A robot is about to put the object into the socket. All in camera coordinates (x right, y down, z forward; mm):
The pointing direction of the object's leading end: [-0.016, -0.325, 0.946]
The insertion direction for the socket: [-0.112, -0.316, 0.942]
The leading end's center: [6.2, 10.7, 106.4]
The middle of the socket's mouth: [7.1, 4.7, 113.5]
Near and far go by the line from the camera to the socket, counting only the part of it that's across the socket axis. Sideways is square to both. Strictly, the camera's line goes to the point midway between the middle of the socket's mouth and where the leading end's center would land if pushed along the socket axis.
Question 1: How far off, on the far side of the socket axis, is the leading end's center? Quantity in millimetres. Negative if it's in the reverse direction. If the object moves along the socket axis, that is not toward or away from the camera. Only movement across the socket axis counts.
2.5

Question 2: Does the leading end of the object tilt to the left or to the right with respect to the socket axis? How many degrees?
5 degrees right

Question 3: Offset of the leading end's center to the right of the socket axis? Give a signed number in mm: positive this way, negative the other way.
-3.1
